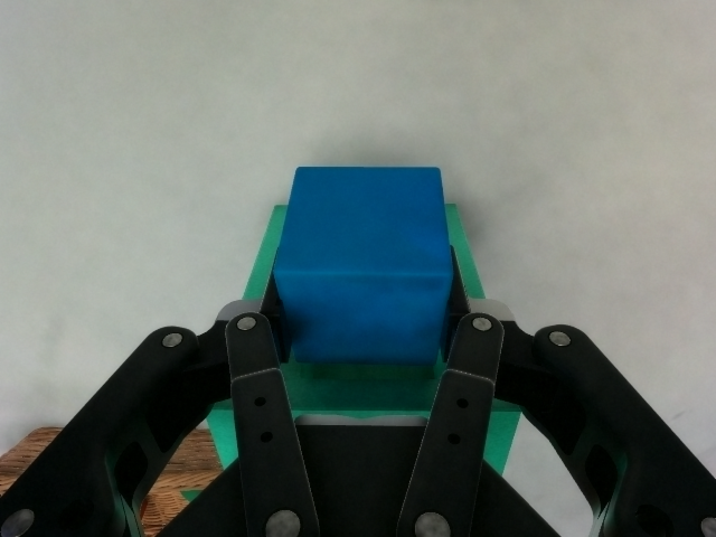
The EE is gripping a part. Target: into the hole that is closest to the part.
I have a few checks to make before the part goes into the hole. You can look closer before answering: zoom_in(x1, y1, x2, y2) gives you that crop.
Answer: zoom_in(200, 130, 500, 430)
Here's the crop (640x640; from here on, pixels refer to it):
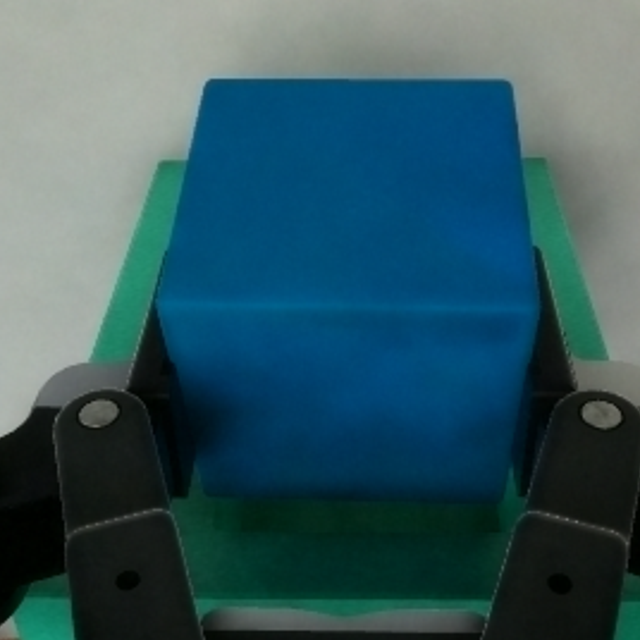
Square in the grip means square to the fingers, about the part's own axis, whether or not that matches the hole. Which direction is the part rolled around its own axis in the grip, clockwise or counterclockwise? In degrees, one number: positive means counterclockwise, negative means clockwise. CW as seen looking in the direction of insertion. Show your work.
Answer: Across its leading end, its midline runs from [220, 381] to [494, 386]
Square in the fingers, that would run from [220, 384] to [494, 384]
So it's rolled about 1° clockwise
Answer: -1
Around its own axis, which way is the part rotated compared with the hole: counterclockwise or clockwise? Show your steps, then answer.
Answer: Across its leading end, its midline runs from [220, 381] to [494, 386]
Matched to the hole, that would run from [220, 384] to [494, 383]
So it's rolled about 2° clockwise
Answer: Clockwise
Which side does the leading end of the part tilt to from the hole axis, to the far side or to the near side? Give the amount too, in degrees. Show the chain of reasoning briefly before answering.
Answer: If it were straight, the part would be seen about 49° from end-on
It's seen about 37° from end-on
Its tail end leans 49 - 37 = 12° to the near side, so its leading end points to the far side
Answer: 12° to the far side
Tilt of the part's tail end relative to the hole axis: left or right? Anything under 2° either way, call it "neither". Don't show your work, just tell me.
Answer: neither
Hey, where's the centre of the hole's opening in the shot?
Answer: [369, 421]
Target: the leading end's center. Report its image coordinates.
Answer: [356, 384]
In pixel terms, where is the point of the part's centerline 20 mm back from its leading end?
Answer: [355, 311]
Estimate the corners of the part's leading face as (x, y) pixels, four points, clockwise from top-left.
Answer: [235, 282], [486, 285], [504, 508], [202, 501]
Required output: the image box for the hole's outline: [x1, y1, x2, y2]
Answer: [211, 333, 531, 532]
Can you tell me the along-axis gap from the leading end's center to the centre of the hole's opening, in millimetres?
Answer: 9.3
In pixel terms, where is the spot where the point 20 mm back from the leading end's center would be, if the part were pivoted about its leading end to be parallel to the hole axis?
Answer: [355, 295]
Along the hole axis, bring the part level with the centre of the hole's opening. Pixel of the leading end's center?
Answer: [357, 421]
